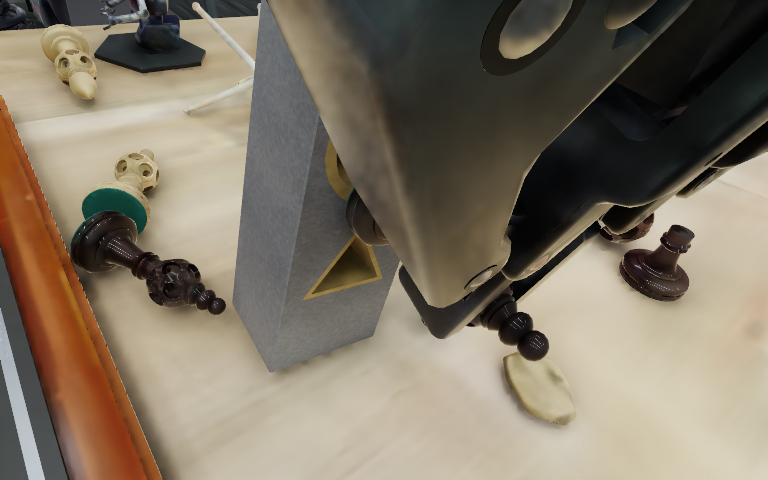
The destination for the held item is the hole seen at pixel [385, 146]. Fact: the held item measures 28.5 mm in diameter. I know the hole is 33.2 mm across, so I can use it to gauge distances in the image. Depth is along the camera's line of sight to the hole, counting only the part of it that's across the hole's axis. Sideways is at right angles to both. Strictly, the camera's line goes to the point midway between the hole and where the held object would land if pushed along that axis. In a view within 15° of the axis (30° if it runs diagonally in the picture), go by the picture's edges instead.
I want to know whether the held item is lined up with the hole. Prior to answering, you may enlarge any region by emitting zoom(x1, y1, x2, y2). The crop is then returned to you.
zoom(190, 0, 660, 470)
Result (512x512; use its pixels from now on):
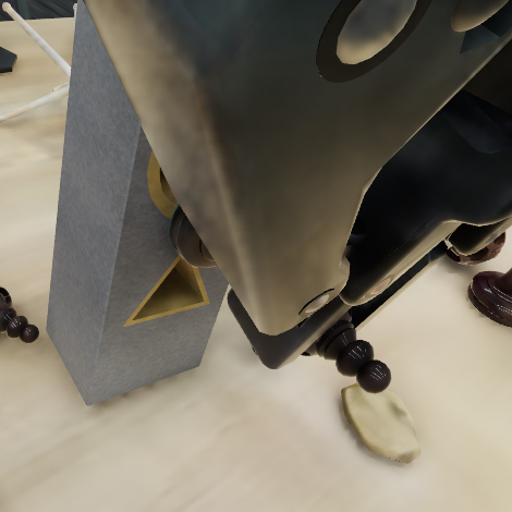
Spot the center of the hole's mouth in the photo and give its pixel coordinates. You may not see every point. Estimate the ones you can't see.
[212, 159]
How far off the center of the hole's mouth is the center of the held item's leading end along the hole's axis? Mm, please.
2.0 mm
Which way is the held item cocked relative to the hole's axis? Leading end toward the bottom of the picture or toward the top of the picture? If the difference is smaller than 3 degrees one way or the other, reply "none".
none
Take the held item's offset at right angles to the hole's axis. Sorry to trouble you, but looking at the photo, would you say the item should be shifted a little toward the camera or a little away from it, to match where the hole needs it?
toward
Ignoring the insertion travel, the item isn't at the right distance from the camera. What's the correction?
Bring it closer to the camera.
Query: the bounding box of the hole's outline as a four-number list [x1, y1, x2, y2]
[159, 100, 260, 211]
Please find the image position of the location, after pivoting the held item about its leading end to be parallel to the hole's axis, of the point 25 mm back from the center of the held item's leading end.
[262, 266]
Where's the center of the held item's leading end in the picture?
[209, 214]
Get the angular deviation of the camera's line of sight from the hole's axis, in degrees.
47
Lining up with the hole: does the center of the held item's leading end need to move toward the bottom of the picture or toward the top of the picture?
up
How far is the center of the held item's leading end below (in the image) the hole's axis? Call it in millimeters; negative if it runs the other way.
+12.0
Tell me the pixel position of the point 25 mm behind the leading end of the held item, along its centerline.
[261, 267]
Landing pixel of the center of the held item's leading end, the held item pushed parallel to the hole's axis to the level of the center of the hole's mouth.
[205, 211]
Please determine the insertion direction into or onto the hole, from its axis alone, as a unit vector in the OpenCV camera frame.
[-0.56, -0.60, 0.58]
